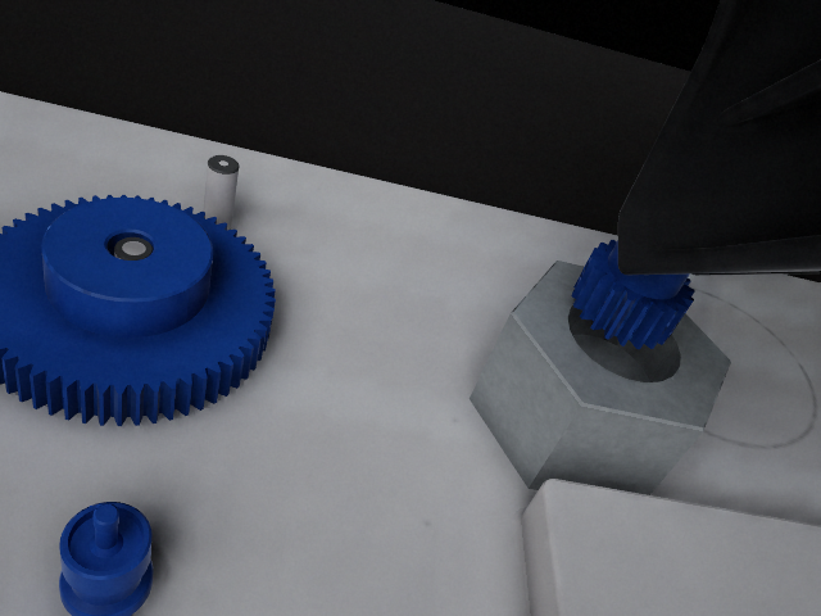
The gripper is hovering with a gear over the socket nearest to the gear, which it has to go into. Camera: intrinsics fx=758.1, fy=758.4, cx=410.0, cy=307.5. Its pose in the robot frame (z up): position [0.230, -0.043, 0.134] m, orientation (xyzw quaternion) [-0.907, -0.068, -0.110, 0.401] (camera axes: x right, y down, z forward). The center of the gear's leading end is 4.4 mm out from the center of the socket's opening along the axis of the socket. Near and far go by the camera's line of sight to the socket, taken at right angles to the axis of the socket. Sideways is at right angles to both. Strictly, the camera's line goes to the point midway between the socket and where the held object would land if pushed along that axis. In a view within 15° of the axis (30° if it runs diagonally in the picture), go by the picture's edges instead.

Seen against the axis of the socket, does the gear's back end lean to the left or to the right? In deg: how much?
left, 1°
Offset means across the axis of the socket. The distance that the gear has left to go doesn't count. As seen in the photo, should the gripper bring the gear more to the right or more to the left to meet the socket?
It should bring it more to the right.
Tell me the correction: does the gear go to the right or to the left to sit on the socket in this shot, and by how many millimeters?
To the right, 3.4 millimeters
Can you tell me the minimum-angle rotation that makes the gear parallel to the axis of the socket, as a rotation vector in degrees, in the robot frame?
[1, 0, 0]
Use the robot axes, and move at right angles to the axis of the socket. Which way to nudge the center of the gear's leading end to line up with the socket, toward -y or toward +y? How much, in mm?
-y, 2.6 mm
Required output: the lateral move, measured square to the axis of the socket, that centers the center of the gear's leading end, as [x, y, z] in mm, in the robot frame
[2.4, -2.6, 0.0]
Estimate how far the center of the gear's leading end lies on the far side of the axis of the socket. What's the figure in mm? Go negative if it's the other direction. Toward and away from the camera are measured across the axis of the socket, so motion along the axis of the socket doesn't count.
+1.1
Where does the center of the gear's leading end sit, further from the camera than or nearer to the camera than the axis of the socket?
further
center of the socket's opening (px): (624, 336)
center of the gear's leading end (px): (620, 311)
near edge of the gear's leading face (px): (604, 337)
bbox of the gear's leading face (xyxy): [571, 277, 669, 349]
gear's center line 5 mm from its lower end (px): (631, 294)
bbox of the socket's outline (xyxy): [567, 295, 680, 382]
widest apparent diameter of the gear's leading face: 107 px
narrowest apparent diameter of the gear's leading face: 58 px
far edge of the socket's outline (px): (641, 308)
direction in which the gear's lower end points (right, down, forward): [-0.25, 0.72, 0.64]
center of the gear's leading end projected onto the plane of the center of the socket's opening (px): (612, 325)
